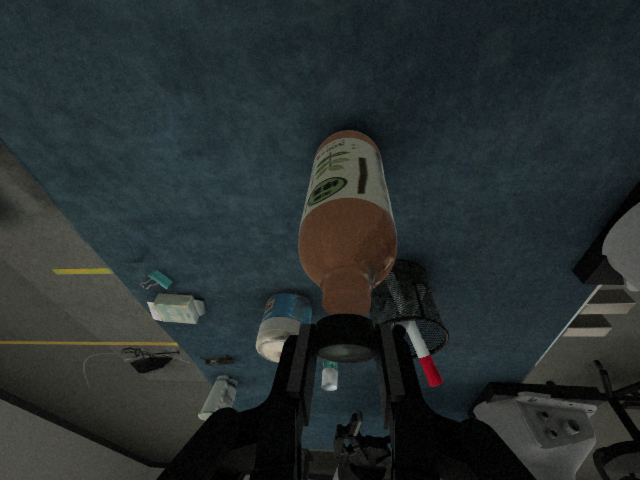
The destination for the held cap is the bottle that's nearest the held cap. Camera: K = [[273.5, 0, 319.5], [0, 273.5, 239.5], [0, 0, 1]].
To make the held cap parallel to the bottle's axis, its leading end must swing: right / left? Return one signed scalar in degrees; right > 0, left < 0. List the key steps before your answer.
Leading end at (345,325)
10 mm back along its center line: (345,345)
If it were straight, that would be at (345,343)
The difference has a component of 0.1 px left
At about 2.09 px/mm, that's 0.1 / 2.09 = 0.0 mm
Its back end leans asin(0.0 / 10) = 0° that way
Final answer: 0
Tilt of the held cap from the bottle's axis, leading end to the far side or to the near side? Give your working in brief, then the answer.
If it were straight, the held cap would be seen about 57° from end-on
It's seen about 66° from end-on
Its back end leans 66 - 57 = 9° to the far side, so its leading end points to the near side
Final answer: Near side
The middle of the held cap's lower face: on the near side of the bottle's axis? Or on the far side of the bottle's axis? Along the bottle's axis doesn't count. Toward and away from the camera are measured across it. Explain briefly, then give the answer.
Leading end at (345,325), bottle at (346,305)
Gap along the axis ≈ 10.3 mm
Pushed straight on, it lands at (345,308)
Its miss has a component of 3.3 px to the far side
Scale that way ≈ 1.15 px/mm
Offset = 3.3 / 1.15 = 2.9 mm
Final answer: Far side
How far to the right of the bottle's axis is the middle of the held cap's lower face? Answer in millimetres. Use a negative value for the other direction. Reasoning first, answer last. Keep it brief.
Leading end at (345,325), bottle at (346,305)
Gap along the axis ≈ 10.3 mm
Pushed straight on, it lands at (345,308)
Its miss has a component of 1.0 px left
Scale that way ≈ 1.89 px/mm
Offset = 1.0 / 1.89 = 0.5 mm
Final answer: -0.5
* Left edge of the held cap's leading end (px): (315,324)
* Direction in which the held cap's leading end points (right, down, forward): [0.08, -0.75, 0.66]
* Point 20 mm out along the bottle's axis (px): (346,339)
